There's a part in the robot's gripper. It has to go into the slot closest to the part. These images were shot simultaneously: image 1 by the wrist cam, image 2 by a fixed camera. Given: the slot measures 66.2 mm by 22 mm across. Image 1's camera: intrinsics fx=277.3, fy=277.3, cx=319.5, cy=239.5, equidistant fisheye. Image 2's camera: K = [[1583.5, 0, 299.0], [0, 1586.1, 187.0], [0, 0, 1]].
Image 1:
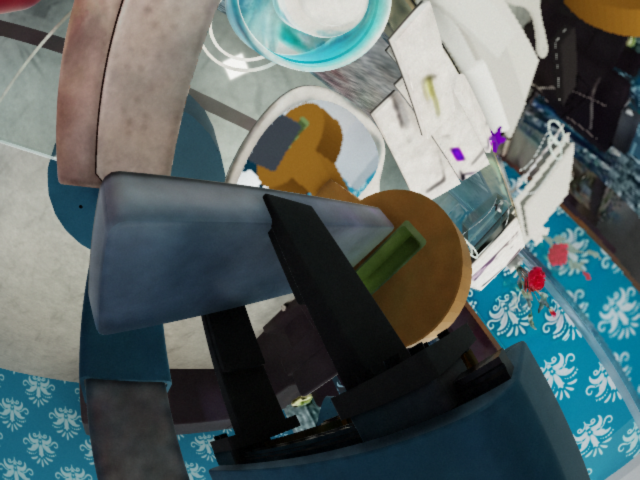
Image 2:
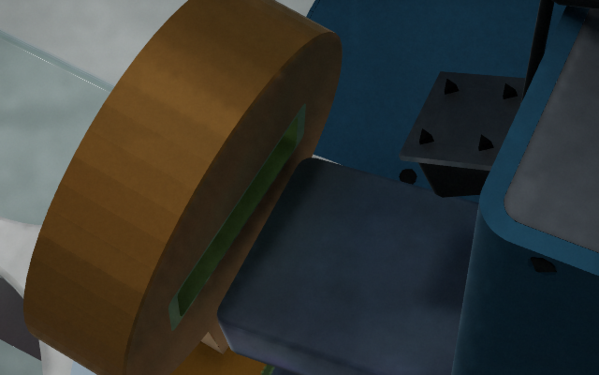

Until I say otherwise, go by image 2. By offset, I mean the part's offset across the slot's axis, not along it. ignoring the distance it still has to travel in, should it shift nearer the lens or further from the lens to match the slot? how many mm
nearer the lens, 20.7 mm
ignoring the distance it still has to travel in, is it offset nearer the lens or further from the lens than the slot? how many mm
further from the lens, 20.7 mm
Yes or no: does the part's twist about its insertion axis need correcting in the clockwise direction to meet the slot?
No
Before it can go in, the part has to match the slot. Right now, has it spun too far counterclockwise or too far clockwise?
clockwise
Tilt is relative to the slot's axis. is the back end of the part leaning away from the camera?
no
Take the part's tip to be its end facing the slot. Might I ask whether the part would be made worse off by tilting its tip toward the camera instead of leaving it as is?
No
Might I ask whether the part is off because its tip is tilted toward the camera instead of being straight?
No
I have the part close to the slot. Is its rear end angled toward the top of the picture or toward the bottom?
Top
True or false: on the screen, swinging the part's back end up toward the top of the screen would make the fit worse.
True
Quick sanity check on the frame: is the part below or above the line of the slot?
Below
